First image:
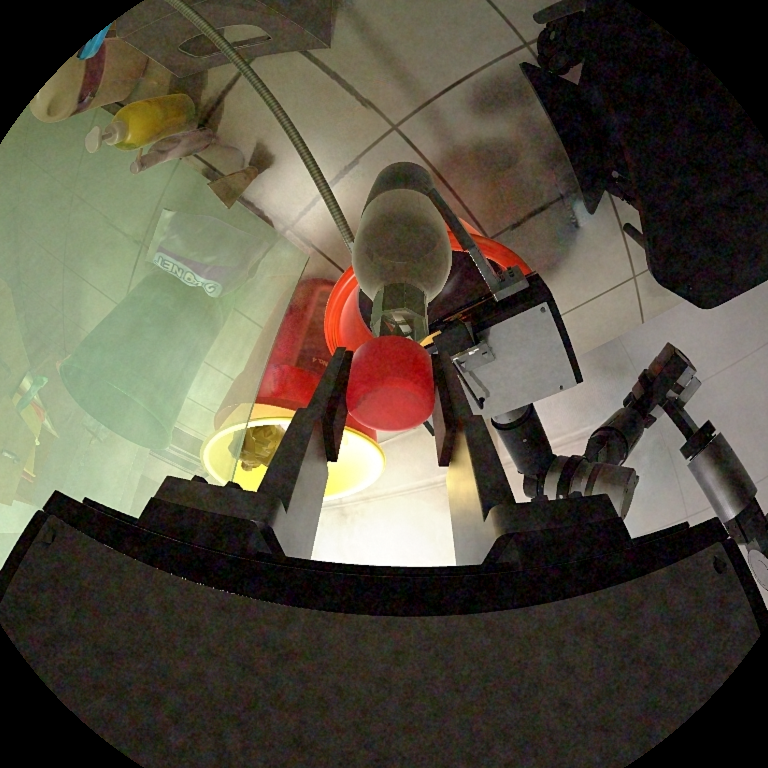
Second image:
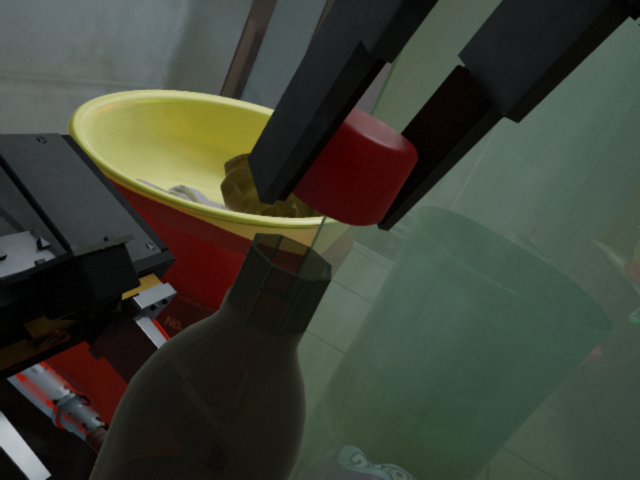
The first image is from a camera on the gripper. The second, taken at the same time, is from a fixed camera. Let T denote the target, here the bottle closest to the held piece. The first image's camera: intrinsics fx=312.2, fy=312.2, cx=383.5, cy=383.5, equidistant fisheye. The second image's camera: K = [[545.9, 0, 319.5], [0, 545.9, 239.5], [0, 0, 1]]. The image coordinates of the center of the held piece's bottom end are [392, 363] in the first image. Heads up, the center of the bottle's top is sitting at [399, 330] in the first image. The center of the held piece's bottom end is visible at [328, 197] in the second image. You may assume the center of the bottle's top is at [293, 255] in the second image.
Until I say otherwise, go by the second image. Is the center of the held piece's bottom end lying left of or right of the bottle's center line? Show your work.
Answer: Leading end at [328, 197], bottle at [293, 255]
Gap along the axis ≈ 19.5 mm
Pushed straight on, it lands at [300, 256]
Its miss has a component of 6.7 px right
Scale that way ≈ 3.5 px/mm
Offset = 6.7 / 3.5 = 1.9 mm
Answer: Right
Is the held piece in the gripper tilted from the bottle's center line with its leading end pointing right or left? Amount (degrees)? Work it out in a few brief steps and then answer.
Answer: Leading end at [328, 197]
20 mm back along its center line: [363, 133]
If it were straight, that would be at [360, 131]
The difference has a component of 3.2 px right
At about 3.82 px/mm, that's 3.2 / 3.82 = 0.8 mm
Its tail end leans asin(0.8 / 20) = 2° that way, so its leading end points left
Answer: Left, 2°
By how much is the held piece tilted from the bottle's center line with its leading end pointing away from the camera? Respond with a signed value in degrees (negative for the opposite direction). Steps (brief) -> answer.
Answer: Leading end at [328, 197]
20 mm back along its center line: [363, 133]
If it were straight, that would be at [360, 131]
The difference has a component of 0.7 px toward the camera
At about 0.56 px/mm, that's 0.7 / 0.56 = 1.2 mm
Its tail end leans asin(1.2 / 20) = 3° that way, so its leading end points away from the camera
Answer: 3
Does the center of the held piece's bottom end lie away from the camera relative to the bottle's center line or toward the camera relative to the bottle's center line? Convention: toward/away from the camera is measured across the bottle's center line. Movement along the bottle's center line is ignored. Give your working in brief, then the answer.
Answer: The second image: leading end at [328, 197], bottle at [293, 255]
The first image: leading end at [392, 363], bottle at [399, 330]
Let g be the gap along the axis, d the offset away from the second image's camera, and s the offset to the right in the second image
s ≈ 1.9 mm
In the second image it looks 18.7 mm out along the axis: 0.92 g + 0.39 d = 18.7
In the first image it looks -2.7 mm across the axis (right is positive): -0.61 d - 0.79 s = -2.7
Solving: g = 19.5 mm, d = 2.0 mm
Answer: Away
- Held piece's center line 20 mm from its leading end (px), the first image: [390, 403]
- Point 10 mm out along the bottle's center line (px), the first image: [399, 346]
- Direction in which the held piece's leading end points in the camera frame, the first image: [0.05, -0.73, 0.68]
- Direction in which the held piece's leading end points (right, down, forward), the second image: [-0.44, 0.80, 0.40]
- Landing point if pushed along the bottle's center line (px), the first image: [393, 330]
